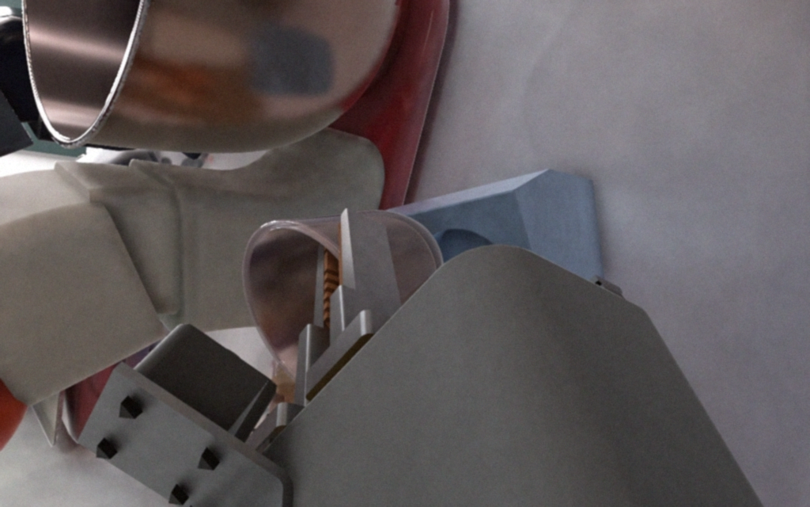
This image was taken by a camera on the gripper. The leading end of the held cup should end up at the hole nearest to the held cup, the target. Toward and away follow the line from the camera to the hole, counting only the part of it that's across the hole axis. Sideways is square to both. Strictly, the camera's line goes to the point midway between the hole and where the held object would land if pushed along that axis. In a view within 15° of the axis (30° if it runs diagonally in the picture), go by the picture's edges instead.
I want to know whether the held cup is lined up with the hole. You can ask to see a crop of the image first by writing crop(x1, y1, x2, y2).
crop(270, 120, 600, 450)
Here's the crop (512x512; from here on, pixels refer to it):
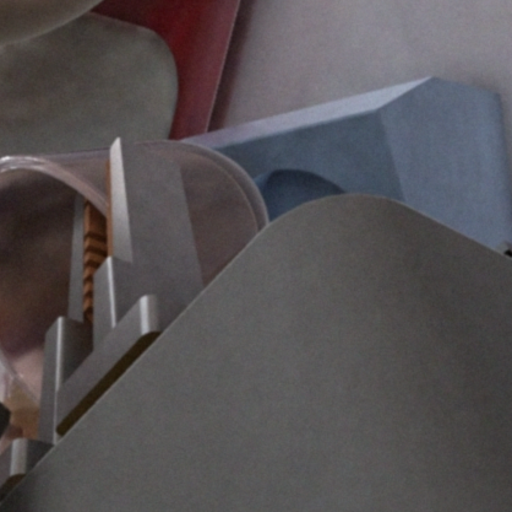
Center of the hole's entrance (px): [302, 254]
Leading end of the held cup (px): [213, 213]
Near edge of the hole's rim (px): [366, 214]
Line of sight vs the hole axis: 40 degrees
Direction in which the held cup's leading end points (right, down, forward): [0.60, -0.34, 0.73]
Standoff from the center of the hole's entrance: 22.2 mm
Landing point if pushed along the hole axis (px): [255, 188]
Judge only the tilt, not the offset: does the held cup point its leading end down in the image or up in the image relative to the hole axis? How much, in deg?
0 degrees
